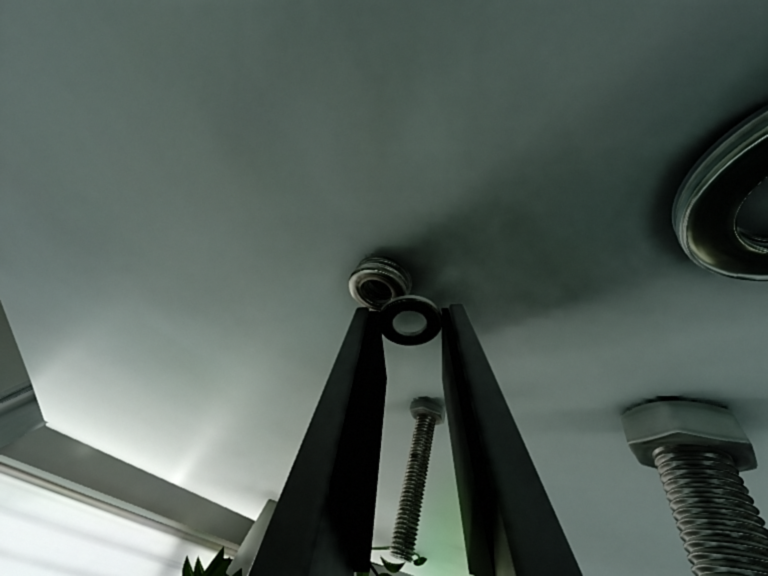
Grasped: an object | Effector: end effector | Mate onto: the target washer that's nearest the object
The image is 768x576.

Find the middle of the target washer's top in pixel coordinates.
(376, 292)
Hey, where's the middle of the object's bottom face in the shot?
(409, 319)
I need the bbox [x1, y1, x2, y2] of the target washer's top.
[347, 268, 405, 313]
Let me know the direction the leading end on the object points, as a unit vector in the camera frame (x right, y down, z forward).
[0.06, -0.59, 0.81]
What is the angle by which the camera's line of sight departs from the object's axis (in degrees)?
42
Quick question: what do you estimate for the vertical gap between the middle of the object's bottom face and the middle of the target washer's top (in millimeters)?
5.4
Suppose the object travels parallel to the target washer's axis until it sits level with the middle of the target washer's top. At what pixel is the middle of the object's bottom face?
(413, 307)
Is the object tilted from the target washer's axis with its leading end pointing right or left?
left
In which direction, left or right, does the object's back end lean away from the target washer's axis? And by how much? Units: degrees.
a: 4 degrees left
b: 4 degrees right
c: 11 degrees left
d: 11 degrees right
d
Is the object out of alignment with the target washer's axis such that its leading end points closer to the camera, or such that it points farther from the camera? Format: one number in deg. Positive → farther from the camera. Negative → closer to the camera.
10
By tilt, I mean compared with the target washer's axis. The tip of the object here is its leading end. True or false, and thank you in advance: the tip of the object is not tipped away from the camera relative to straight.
False
